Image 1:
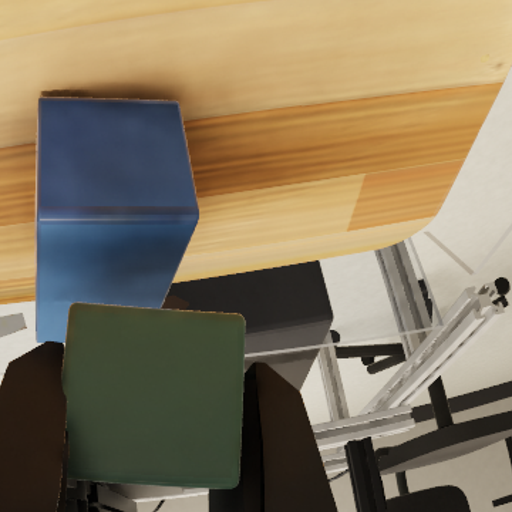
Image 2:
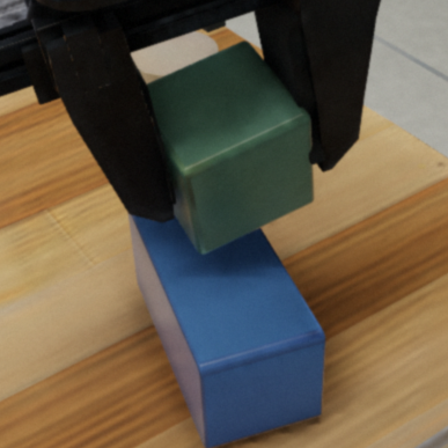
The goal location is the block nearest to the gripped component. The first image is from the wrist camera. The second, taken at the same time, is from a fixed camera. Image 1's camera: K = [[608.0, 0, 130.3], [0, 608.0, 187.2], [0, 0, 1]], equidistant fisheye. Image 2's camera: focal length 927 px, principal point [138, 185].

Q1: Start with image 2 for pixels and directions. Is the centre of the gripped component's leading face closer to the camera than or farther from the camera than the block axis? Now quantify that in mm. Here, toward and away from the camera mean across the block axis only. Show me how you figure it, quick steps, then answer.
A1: Image 2: leading end at [229, 188], block at [216, 262]
Image 1: leading end at [153, 324], block at [103, 294]
Let g be the gap along the axis, d the offset away from image 2's camera, and s the offset to the right in image 2
s ≈ 4.1 mm
In image 2 it looks 17.5 mm out along the axis: 0.74 g + 0.68 d - 0.01 s = 17.5
In image 1 it looks 6.5 mm out along the axis: 0.9 g - 0.39 d + 0.18 s = 6.5
Solving: g = 11.9 mm, d = 12.8 mm
Answer: 12.8 mm farther

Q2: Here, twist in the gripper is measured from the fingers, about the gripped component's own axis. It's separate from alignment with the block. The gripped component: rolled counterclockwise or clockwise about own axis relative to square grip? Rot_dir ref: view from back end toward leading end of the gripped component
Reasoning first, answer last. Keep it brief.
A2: Across its leading end, its midline runs from [173, 215] to [285, 162]
Square in the fingers, that would run from [170, 209] to [288, 167]
So it's rolled about 7° counterclockwise
Answer: counterclockwise

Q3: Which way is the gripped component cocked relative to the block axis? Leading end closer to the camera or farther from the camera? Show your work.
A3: If it were straight, the gripped component would be seen about 52° from end-on
It's seen about 38° from end-on
Its back end leans 52 - 38 = 14° closer to the camera, so its leading end points farther from the camera
Answer: farther

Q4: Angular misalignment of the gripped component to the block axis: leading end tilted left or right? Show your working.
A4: Leading end at [229, 188]
30 mm back along its center line: [216, 103]
If it were straight, that would be at [224, 81]
The difference has a component of 9.3 px left
At about 4.6 px/mm, that's 9.3 / 4.6 = 2.0 mm
Its back end leans asin(2.0 / 30) = 4° that way, so its leading end points right
Answer: right

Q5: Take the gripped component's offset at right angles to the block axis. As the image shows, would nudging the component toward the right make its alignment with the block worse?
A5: Yes

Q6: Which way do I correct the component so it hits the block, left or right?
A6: left

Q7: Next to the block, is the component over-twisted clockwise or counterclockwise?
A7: counterclockwise

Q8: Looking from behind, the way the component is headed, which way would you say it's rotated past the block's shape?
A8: Counterclockwise.
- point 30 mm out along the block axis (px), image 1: [114, 431]
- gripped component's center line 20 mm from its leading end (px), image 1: [146, 428]
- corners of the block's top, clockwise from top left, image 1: [36, 217], [202, 218], [147, 342], [35, 345]
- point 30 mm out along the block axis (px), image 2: [210, 160]
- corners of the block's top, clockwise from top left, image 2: [125, 203], [231, 176], [327, 333], [198, 370]
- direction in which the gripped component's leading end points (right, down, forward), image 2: [0.17, 0.62, 0.77]
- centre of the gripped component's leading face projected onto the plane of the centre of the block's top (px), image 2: [231, 226]
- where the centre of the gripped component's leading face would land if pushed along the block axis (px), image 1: [147, 269]
